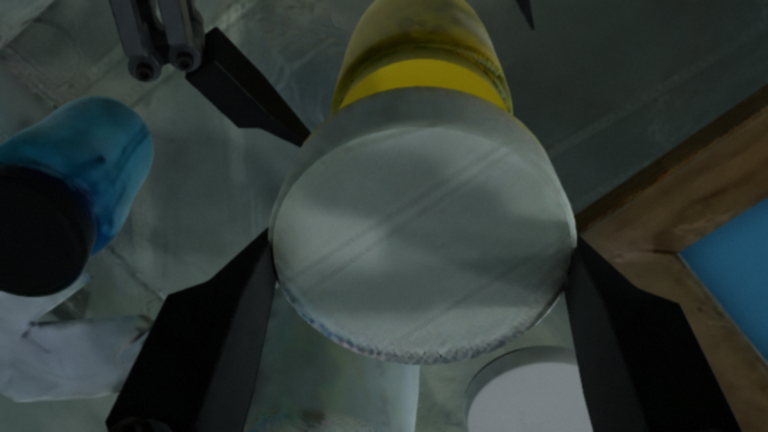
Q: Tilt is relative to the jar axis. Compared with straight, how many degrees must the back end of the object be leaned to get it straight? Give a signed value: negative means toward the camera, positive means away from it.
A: -4.6°

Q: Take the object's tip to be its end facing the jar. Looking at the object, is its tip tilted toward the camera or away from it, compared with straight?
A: toward

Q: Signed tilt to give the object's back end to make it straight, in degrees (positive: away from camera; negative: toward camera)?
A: -4.6°

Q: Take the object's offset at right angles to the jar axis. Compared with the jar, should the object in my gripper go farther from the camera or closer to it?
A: It should go farther from the camera.
